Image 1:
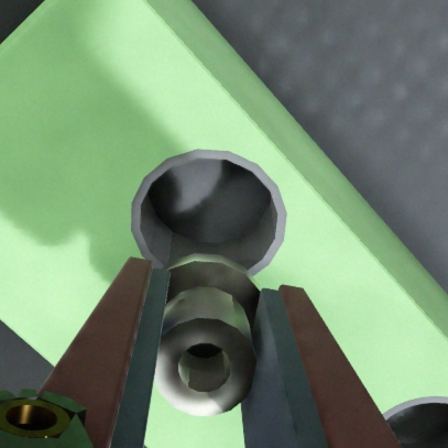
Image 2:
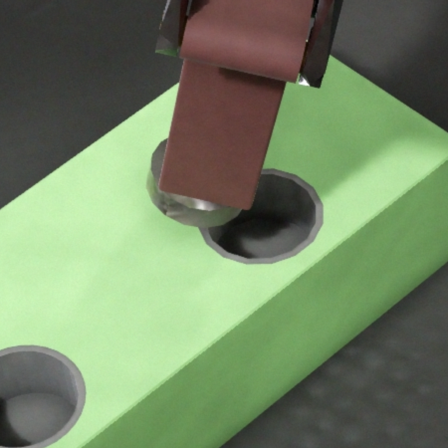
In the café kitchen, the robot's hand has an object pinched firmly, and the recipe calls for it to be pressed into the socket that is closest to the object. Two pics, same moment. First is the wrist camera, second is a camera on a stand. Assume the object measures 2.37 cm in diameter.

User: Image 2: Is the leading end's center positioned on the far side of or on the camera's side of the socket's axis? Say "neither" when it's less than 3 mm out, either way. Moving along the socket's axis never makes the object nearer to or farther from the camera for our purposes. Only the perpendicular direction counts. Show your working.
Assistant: Image 2: leading end at [196, 187], socket at [260, 215]
Image 1: leading end at [203, 315], socket at [208, 221]
Let g be the gap along the axis, d the offset away from image 2's camera, and s the offset to the right in image 2
s ≈ -14.2 mm
In image 2 it looks 7.8 mm out along the axis: 0.65 g + 0.76 d + 0.02 s = 7.8
In image 1 it looks -0.1 mm across the axis (right is positive): -1.0 d - 0.09 s = -0.1
Solving: g = 10.8 mm, d = 1.4 mm
=> neither

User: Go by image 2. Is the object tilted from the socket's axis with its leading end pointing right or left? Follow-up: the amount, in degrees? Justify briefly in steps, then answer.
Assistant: Leading end at [196, 187]
10 mm back along its center line: [204, 159]
If it were straight, that would be at [192, 158]
The difference has a component of 12.0 px right
At about 4.38 px/mm, that's 12.0 / 4.38 = 2.7 mm
Its tail end leans asin(2.7 / 10) = 16° that way, so its leading end points left
=> 16° left

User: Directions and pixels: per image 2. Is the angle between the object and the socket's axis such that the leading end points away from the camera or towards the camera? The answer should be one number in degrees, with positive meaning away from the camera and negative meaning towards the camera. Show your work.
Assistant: Leading end at [196, 187]
10 mm back along its center line: [204, 159]
If it were straight, that would be at [192, 158]
The difference has a component of 1.2 px towards the camera
At about 3.21 px/mm, that's 1.2 / 3.21 = 0.4 mm
Its tail end leans asin(0.4 / 10) = 2° that way, so its leading end points away from the camera
=> 2

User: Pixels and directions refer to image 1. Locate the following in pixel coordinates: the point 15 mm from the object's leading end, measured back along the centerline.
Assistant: [203, 341]

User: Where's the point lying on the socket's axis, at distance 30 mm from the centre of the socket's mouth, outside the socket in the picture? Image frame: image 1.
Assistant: [204, 306]

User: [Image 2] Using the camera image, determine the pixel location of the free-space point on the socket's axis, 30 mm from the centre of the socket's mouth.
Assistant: [252, 128]

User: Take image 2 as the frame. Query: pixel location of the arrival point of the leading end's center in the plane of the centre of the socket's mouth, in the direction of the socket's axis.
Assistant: [200, 217]

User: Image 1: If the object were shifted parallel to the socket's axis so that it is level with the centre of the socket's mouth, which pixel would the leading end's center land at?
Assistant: [204, 286]

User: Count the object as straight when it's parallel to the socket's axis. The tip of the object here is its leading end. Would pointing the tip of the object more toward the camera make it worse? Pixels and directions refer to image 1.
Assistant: No

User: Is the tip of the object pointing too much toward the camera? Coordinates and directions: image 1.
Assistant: No
